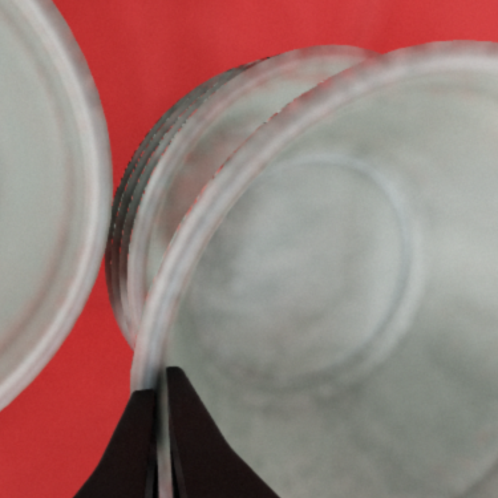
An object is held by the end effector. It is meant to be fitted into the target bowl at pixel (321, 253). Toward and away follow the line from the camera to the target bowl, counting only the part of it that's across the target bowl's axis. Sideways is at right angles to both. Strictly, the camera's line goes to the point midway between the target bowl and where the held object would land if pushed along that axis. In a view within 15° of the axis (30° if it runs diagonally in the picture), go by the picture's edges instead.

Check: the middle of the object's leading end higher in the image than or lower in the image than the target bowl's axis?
lower
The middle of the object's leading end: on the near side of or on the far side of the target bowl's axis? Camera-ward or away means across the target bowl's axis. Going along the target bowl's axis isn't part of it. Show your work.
Leading end at [304, 273], target bowl at [321, 253]
Gap along the axis ≈ 6.0 mm
Pushed straight in, it lands at [293, 267]
Its miss has a component of 17.3 px to the near side
Scale that way ≈ 2.13 px/mm
Offset = 17.3 / 2.13 = 8.1 mm
Answer: near side
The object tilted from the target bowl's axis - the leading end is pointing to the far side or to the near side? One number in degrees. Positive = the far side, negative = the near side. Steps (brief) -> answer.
If it were straight, the object would be seen about 43° from end-on
It's seen about 39° from end-on
Its tail end leans 43 - 39 = 4° to the near side, so its leading end points to the far side
Answer: 4
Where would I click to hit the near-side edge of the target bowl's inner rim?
[175, 170]
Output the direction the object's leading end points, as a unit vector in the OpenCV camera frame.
[-0.26, -0.22, 0.94]
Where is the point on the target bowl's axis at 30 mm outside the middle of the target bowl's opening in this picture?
[384, 286]
